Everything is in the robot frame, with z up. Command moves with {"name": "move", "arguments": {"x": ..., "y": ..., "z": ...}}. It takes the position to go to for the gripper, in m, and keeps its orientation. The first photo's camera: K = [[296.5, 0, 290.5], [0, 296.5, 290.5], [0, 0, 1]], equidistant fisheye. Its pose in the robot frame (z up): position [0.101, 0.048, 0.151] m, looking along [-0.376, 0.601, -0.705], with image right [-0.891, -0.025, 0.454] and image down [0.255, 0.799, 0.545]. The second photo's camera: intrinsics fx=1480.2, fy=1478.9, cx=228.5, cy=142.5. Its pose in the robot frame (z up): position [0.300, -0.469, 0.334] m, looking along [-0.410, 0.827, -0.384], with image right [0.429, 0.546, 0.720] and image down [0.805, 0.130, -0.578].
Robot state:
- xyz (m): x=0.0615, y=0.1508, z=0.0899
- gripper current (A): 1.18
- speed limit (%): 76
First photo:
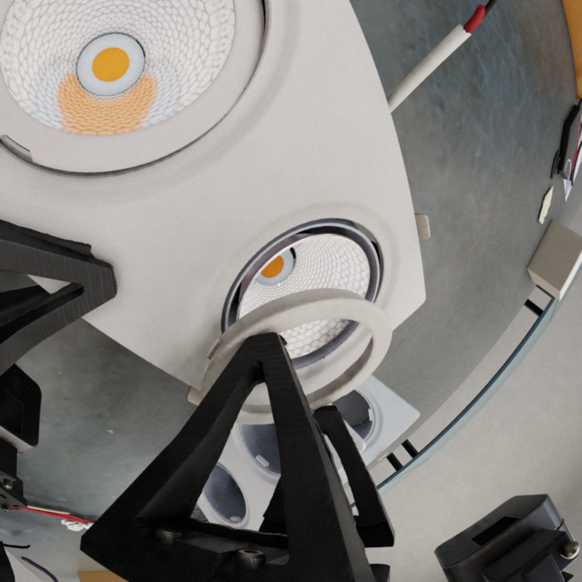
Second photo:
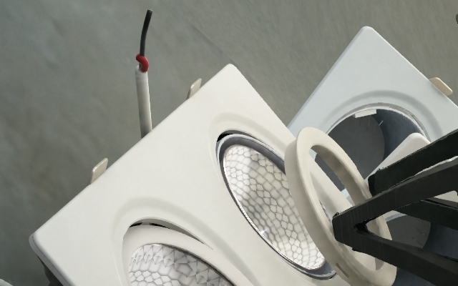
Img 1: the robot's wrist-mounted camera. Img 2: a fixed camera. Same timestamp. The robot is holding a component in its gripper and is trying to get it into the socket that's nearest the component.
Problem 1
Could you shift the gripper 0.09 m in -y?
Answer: {"name": "move", "arguments": {"x": 0.0615, "y": 0.0608, "z": 0.0899}}

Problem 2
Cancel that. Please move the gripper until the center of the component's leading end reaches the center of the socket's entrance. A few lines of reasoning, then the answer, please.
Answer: Now at x=0.0615, y=0.1508, z=0.0899
Move by x=-0.0164, y=-0.0120, z=-0.0127
x: 0.0615 - 0.0164 = 0.0451
y: 0.1508 - 0.0120 = 0.1388
z: 0.0899 - 0.0127 = 0.0772
Final answer: {"name": "move", "arguments": {"x": 0.0451, "y": 0.1388, "z": 0.0772}}

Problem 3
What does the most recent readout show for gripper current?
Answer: 1.18 A
